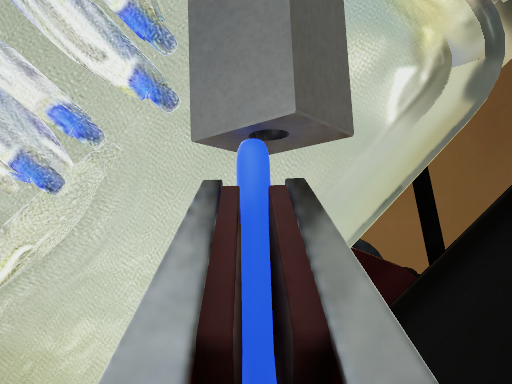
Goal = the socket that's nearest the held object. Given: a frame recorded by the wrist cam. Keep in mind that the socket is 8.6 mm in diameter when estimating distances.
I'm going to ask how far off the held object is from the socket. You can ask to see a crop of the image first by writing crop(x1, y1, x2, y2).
crop(160, 120, 380, 340)
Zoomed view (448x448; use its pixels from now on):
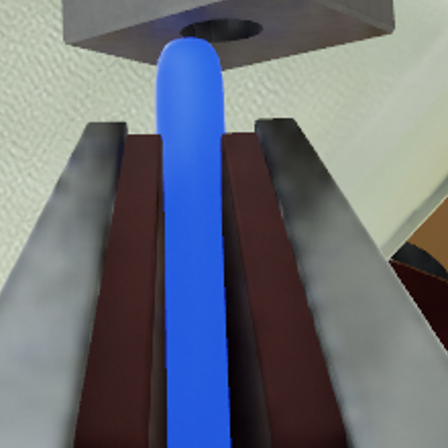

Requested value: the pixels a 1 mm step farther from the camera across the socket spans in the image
2.7

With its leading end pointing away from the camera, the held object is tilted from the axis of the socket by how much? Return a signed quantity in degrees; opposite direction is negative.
15

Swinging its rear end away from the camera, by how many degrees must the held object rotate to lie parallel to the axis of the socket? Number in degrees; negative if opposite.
15

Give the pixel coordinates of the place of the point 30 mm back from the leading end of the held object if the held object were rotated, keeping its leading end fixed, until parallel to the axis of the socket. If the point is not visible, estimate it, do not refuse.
[201, 361]

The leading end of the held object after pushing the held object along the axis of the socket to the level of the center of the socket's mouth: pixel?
[187, 22]

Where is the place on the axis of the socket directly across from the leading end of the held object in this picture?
[222, 53]

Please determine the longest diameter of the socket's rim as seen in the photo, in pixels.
83 px

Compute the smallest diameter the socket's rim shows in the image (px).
23 px

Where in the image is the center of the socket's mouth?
[221, 31]

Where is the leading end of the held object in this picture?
[188, 45]

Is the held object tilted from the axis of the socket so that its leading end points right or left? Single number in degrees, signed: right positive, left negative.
1

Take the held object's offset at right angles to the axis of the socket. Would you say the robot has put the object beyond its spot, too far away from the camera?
No

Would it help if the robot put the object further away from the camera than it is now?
Yes

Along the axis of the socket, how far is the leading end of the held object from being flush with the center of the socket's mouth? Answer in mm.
2 mm
